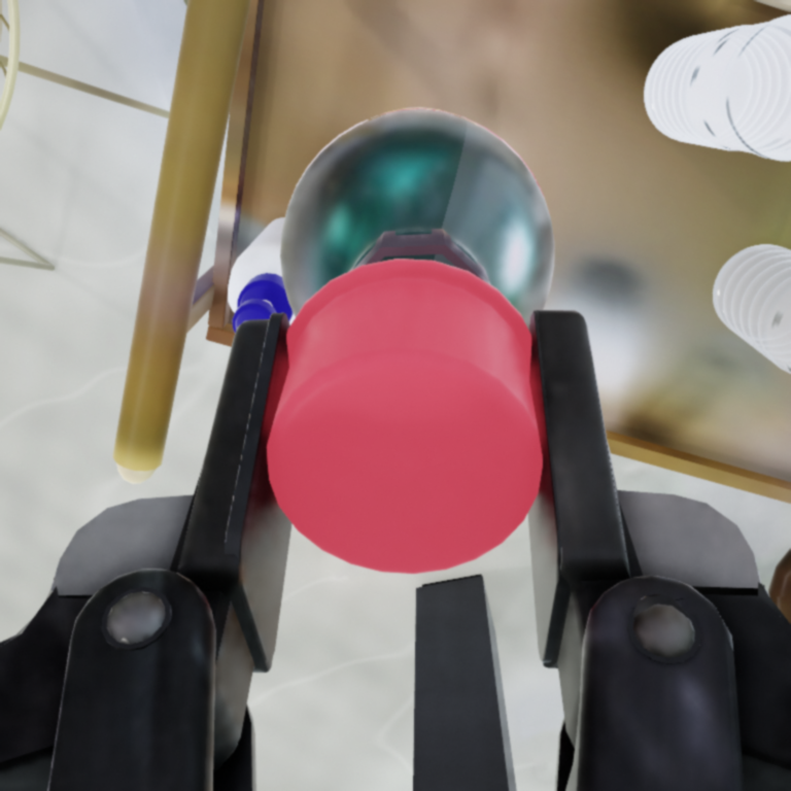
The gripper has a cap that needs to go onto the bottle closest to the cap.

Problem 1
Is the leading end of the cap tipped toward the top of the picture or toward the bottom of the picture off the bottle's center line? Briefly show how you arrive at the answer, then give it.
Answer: Leading end at (409, 376)
20 mm back along its center line: (403, 472)
If it were straight, that would be at (405, 437)
The difference has a component of 37.2 px toward the bottom of the picture
At about 8.59 px/mm, that's 37.2 / 8.59 = 4.3 mm
Its back end leans asin(4.3 / 20) = 12° that way, so its leading end points toward the top of the picture
=> up
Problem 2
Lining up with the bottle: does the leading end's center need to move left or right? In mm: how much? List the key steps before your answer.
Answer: Leading end at (409, 376), bottle at (416, 323)
Gap along the axis ≈ 27.0 mm
Pushed straight on, it lands at (412, 322)
Its miss has a component of 4.6 px left
Scale that way ≈ 6.32 px/mm
Offset = 4.6 / 6.32 = 0.7 mm
=> 0.7 mm right
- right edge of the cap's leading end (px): (538, 378)
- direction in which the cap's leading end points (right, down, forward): [0.04, -0.53, 0.84]
